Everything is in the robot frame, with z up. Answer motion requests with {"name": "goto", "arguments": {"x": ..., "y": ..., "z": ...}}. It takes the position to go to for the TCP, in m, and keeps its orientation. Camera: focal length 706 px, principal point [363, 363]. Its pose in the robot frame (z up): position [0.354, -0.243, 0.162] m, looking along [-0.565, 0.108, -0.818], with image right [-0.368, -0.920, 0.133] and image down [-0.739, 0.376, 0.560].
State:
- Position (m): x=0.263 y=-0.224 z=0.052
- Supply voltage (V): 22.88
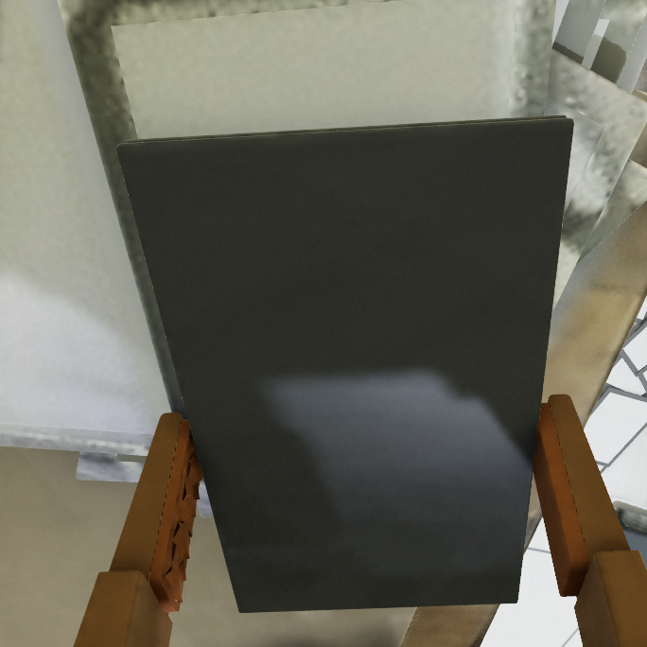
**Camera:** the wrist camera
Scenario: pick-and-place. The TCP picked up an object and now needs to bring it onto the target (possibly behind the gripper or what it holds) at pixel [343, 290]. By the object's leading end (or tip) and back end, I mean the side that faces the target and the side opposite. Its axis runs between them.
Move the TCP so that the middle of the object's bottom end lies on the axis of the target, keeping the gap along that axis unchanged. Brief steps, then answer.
Now at x=0.263 y=-0.224 z=0.052
Move by x=0.015 y=-0.005 z=0.000
x: 0.263 + 0.015 = 0.278
y: -0.224 - 0.005 = -0.229
z: 0.052 + 0.000 = 0.052
Final answer: {"name": "goto", "arguments": {"x": 0.278, "y": -0.229, "z": 0.052}}
